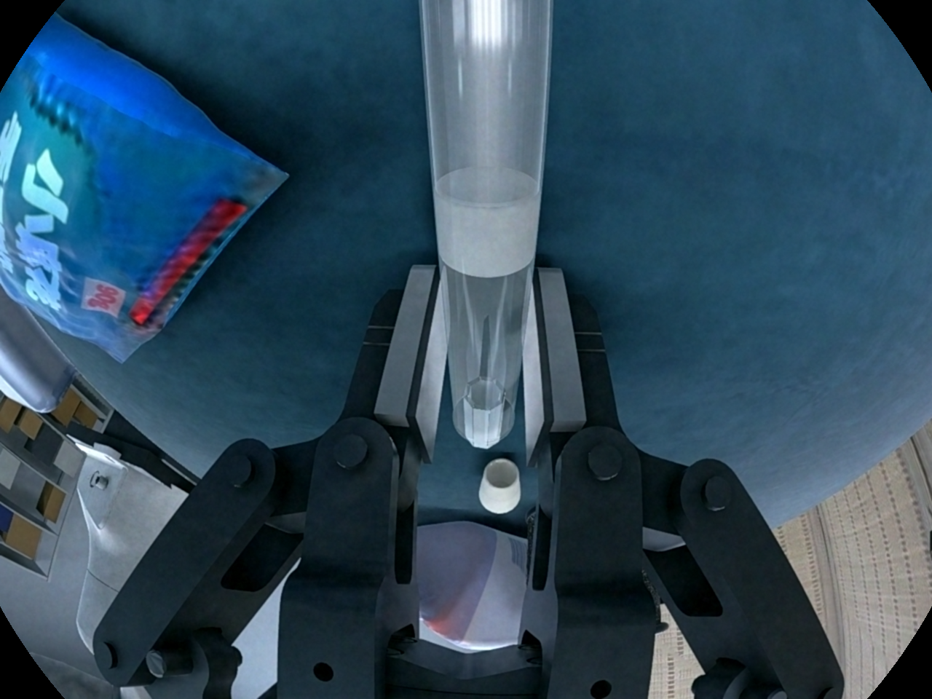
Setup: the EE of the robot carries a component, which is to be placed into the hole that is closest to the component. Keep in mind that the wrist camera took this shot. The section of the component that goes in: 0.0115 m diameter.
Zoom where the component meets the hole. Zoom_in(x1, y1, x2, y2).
zoom_in(370, 290, 570, 490)
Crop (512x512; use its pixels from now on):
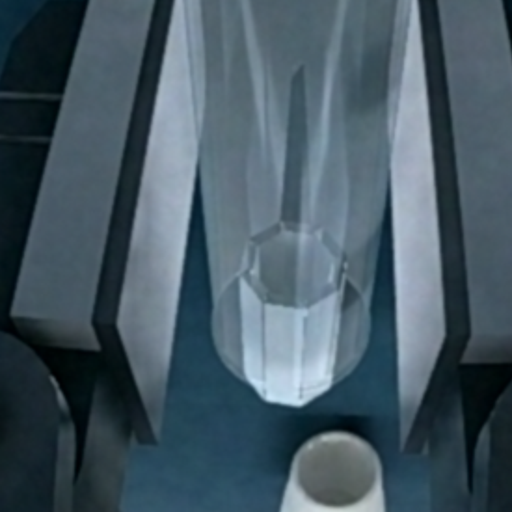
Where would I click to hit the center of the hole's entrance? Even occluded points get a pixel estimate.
(336, 469)
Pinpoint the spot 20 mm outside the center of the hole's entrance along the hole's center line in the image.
(341, 417)
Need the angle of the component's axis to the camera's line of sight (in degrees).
28 degrees
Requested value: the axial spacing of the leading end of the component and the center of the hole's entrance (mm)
32.6 mm
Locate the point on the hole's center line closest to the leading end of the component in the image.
(344, 377)
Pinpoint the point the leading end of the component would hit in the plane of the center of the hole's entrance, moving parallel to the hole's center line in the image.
(292, 460)
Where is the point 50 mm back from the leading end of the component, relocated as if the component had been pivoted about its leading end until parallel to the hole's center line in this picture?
(282, 99)
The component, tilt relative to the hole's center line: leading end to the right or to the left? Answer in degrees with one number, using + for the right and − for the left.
-1
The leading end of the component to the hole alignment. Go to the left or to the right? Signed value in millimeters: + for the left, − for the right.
-7.2
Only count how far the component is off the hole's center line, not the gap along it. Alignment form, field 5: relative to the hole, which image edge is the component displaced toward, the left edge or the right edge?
Left edge
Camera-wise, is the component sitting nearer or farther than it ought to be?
farther
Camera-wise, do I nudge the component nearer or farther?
nearer
